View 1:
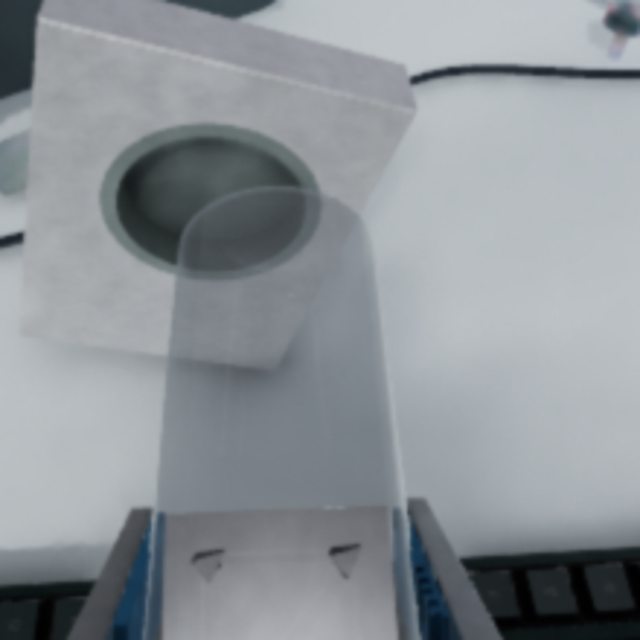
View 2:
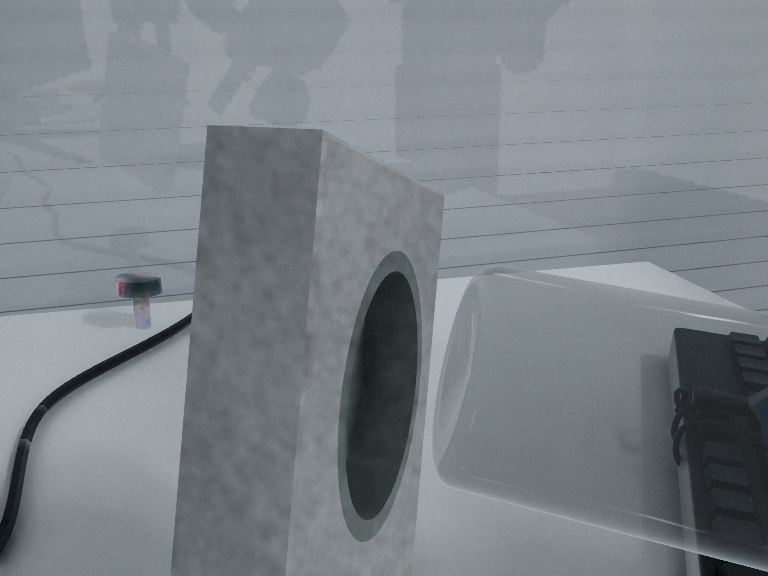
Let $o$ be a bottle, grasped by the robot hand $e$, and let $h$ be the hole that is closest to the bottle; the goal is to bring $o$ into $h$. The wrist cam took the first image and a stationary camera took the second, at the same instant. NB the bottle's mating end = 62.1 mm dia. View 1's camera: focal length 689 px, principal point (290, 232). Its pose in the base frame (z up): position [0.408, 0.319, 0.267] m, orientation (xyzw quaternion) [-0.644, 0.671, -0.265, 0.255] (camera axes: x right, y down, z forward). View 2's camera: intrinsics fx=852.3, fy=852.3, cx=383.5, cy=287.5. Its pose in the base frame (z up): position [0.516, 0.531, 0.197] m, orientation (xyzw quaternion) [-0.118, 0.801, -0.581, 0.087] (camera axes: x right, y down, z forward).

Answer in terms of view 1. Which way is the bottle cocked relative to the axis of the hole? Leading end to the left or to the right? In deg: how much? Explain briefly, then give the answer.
Leading end at (276, 241)
50 mm back along its center line: (278, 383)
If it were straight, that would be at (280, 374)
The difference has a component of 1.8 px to the left
At about 3.58 px/mm, that's 1.8 / 3.58 = 0.5 mm
Its tail end leans asin(0.5 / 50) = 1° that way, so its leading end points to the right
=> 1° right
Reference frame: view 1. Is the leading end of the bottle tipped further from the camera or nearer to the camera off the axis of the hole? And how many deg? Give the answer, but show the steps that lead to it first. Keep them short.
If it were straight, the bottle would be seen about 48° from end-on
It's seen about 53° from end-on
Its tail end leans 53 - 48 = 5° further from the camera, so its leading end points nearer to the camera
=> 5° nearer
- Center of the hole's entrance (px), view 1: (212, 211)
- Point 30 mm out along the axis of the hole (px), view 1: (208, 279)
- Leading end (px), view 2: (456, 371)
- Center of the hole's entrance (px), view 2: (386, 394)
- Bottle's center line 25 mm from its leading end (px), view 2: (547, 391)
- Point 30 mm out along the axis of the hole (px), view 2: (502, 408)
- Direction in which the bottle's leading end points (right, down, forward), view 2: [-0.95, -0.19, 0.26]
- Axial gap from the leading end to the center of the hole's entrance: 14.0 mm
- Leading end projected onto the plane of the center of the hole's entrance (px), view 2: (408, 365)
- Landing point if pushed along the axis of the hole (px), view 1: (275, 210)
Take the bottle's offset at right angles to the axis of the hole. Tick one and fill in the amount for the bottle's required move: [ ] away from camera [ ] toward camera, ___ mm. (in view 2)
Toward camera, 19.7 mm
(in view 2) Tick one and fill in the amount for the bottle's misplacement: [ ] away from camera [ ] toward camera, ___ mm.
Away from camera, 19.7 mm
